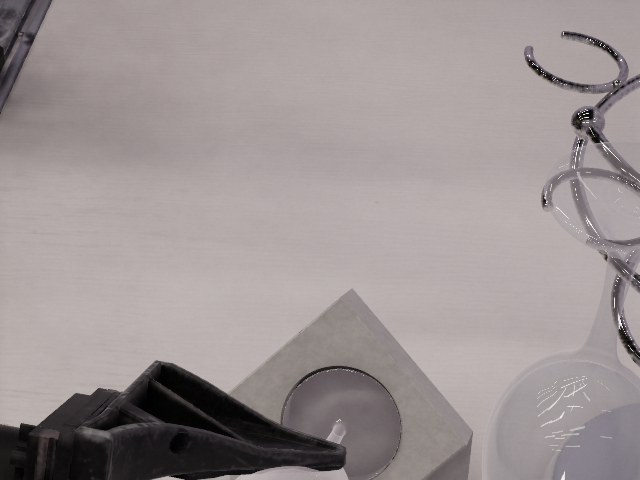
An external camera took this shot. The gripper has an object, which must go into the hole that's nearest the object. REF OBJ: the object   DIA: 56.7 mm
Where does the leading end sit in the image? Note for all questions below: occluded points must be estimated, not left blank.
(341, 426)

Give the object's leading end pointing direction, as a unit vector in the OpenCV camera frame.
[0.14, -0.11, 0.98]

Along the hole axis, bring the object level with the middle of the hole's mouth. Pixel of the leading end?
(342, 425)

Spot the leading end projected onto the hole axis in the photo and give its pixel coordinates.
(338, 428)

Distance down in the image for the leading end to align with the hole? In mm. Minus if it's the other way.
0.7

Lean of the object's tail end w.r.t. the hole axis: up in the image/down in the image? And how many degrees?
0°

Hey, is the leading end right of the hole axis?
yes
